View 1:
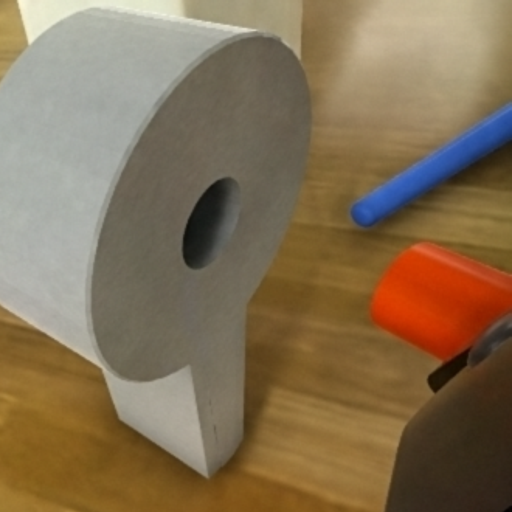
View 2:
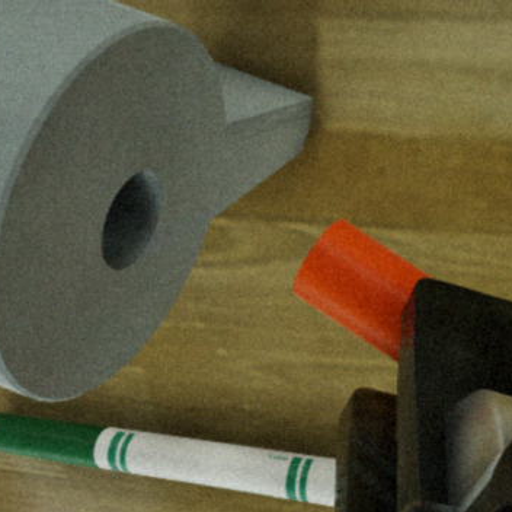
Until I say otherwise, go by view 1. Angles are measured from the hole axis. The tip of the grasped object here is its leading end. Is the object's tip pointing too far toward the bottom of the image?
No
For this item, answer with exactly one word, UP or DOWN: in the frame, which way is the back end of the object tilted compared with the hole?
DOWN
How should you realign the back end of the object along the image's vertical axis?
Tilt it up
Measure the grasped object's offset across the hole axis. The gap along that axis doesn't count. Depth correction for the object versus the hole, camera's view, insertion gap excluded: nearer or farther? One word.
nearer
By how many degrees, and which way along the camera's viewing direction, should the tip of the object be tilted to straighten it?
11.8° toward the camera
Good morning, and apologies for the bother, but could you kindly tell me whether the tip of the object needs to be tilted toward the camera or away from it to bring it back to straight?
Toward
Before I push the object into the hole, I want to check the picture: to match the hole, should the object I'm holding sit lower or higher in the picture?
lower
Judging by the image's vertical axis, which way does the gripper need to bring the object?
Down
